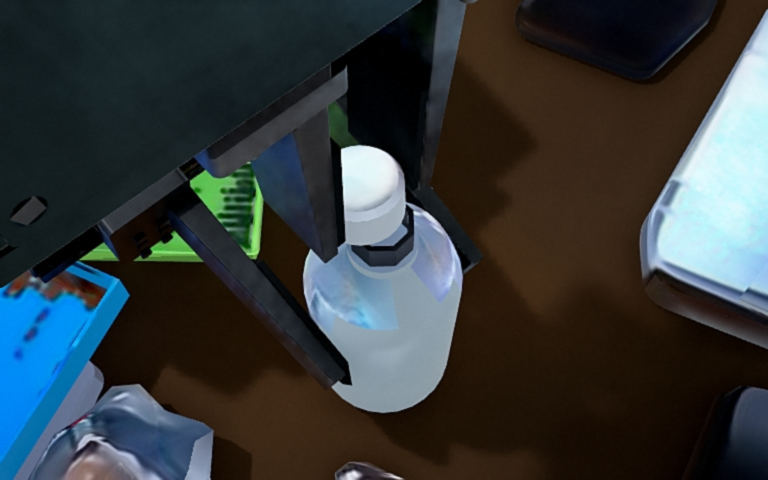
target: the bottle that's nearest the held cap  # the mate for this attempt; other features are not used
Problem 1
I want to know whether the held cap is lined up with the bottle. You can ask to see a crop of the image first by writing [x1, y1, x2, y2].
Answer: [270, 120, 440, 290]
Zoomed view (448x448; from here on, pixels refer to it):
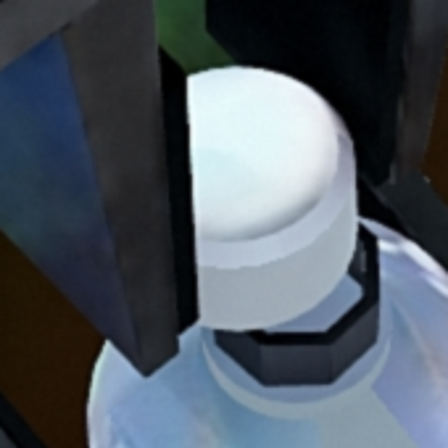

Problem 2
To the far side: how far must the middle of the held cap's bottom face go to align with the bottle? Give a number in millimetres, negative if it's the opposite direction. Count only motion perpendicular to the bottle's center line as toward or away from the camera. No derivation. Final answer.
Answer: -3

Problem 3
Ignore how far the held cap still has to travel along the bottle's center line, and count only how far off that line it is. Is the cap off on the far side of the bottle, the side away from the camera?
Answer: Yes

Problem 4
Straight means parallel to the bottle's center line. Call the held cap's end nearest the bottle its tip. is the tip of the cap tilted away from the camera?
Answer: no
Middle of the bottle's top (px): (296, 269)
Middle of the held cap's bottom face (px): (241, 230)
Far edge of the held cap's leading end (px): (240, 135)
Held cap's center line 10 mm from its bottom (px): (234, 171)
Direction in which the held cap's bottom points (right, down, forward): [0.04, 0.51, 0.86]
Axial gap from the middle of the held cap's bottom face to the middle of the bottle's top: 3 mm
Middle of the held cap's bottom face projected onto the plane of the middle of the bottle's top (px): (241, 243)
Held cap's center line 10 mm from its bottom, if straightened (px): (239, 178)
